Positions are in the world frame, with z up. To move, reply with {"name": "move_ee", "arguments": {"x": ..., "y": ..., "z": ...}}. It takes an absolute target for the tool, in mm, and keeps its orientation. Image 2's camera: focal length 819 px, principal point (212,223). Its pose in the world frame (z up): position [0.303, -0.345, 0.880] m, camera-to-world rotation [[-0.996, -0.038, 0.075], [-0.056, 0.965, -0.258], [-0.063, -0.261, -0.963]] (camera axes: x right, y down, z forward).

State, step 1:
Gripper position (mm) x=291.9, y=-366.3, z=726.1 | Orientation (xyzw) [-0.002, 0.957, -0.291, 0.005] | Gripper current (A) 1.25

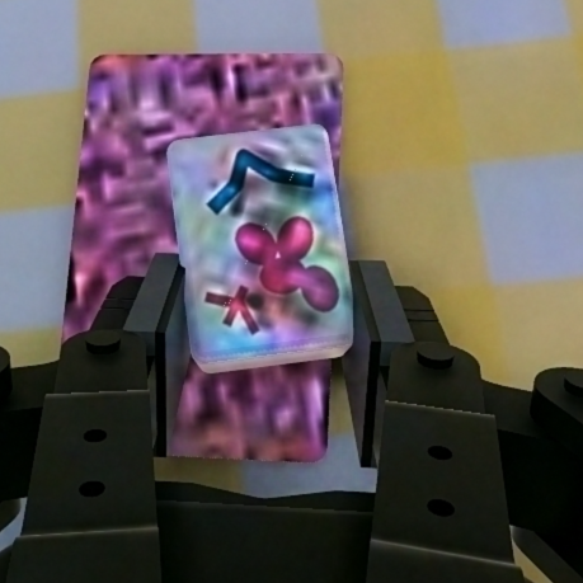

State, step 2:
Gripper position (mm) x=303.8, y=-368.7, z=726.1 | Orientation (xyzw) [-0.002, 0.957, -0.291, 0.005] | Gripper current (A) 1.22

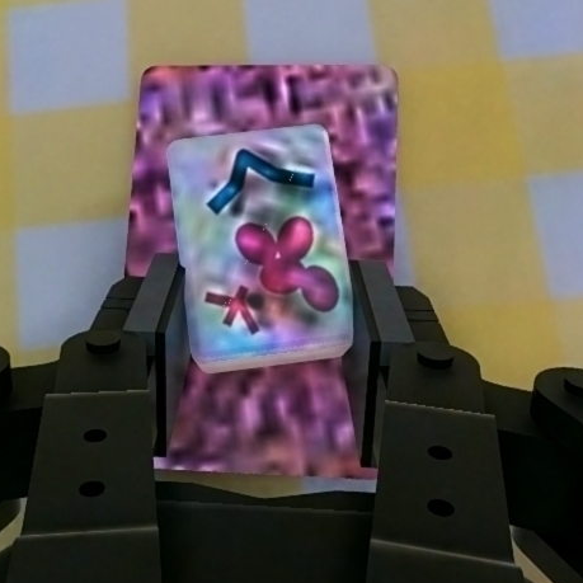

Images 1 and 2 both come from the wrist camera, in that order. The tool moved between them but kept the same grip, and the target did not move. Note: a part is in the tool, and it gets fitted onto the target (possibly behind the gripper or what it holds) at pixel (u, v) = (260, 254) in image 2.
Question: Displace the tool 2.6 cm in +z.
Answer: {"name": "move_ee", "arguments": {"x": 303.8, "y": -368.7, "z": 752.1}}

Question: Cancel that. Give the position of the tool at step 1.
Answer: x=291.9, y=-366.3, z=726.1
